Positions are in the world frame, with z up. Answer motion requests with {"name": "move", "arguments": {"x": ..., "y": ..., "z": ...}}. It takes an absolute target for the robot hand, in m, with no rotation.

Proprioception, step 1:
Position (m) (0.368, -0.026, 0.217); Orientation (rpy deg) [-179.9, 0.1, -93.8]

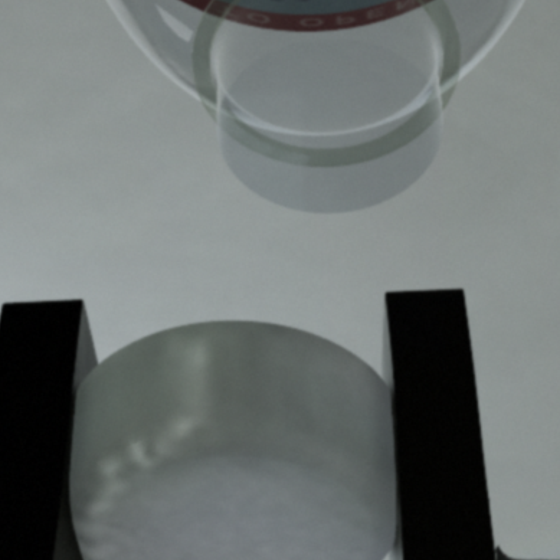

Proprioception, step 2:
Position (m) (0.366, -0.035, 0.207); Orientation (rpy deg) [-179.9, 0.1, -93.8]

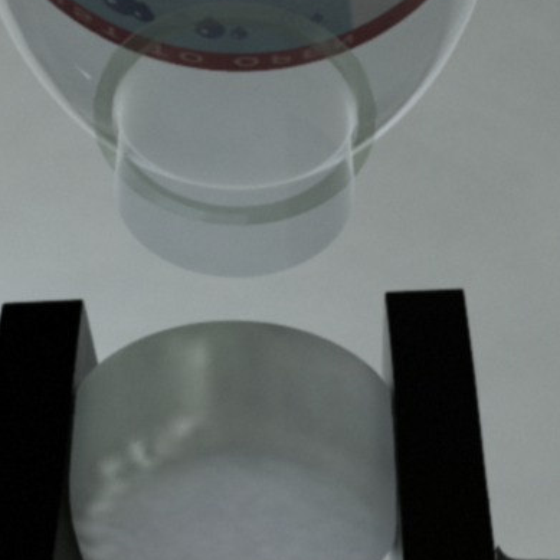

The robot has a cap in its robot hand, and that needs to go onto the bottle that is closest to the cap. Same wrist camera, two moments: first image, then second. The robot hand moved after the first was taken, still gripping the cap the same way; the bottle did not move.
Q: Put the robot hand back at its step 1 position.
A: {"name": "move", "arguments": {"x": 0.368, "y": -0.026, "z": 0.217}}
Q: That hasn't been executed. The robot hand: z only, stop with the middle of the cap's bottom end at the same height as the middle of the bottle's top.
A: {"name": "move", "arguments": {"x": 0.366, "y": -0.035, "z": 0.185}}
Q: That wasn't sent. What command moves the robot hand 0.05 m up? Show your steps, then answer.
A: Now at (0.366, -0.035, 0.207)
Move by (0.000, 0.000, 0.050)
x: 0.366 + 0.000 = 0.366
y: -0.035 + 0.000 = -0.035
z: 0.207 + 0.050 = 0.257
Answer: {"name": "move", "arguments": {"x": 0.366, "y": -0.035, "z": 0.257}}
